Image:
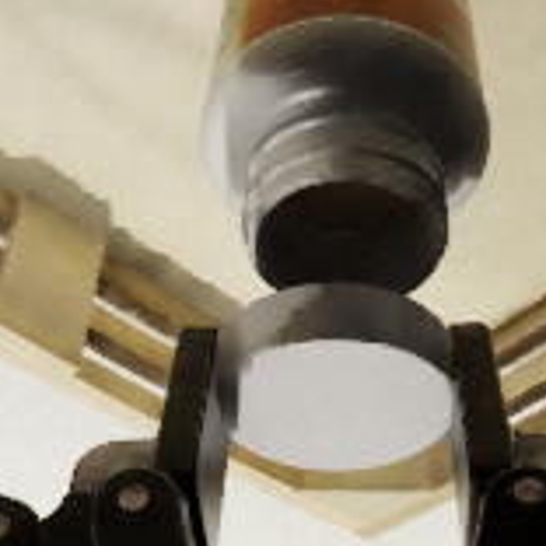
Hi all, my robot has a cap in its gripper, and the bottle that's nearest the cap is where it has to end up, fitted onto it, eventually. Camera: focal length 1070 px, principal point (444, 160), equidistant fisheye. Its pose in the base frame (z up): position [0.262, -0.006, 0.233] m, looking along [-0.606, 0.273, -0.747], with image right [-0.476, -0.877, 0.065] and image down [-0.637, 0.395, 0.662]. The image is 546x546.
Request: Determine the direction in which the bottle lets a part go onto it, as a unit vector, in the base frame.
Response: [0.00, 0.00, -1.00]
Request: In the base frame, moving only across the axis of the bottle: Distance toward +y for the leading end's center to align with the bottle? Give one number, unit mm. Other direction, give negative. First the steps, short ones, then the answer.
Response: Move to the right ≈ 1.6 mm, along [-0.54, -0.84, 0.00]
Move further from the camera ≈ -8.0 mm, along [-0.84, 0.54, 0.00]
y: 1.6 × -0.84 + -8.0 × 0.54 = -5.7 mm
Answer: -5.7
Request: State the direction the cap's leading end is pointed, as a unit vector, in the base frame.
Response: [0.04, -0.02, -1.00]
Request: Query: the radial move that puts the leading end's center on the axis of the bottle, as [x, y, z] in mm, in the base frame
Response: [5.8, -5.7, 0.0]
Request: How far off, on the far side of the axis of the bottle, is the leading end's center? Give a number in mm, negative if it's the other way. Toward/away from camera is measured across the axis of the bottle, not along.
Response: 8.0
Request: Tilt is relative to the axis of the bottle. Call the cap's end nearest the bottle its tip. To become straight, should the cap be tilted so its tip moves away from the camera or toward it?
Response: It should be tilted so its tip moves away from the camera.
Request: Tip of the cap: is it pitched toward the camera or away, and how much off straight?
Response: Toward, 3°
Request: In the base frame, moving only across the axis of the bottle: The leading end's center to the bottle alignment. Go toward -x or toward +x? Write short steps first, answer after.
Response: Move to the right ≈ 1.6 mm, along [-0.54, -0.84, 0.00]
Move further from the camera ≈ -8.0 mm, along [-0.84, 0.54, 0.00]
x: 1.6 × -0.54 + -8.0 × -0.84 = 5.9 mm
Answer: +x
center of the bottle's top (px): (345, 247)
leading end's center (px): (335, 357)
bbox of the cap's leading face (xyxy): [216, 282, 454, 420]
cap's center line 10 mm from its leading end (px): (335, 407)
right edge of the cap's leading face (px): (454, 356)
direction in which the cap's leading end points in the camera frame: [-0.07, -0.70, 0.71]
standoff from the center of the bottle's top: 18.4 mm
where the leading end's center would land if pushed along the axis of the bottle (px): (335, 278)
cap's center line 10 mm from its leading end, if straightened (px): (335, 405)
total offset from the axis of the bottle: 8.1 mm
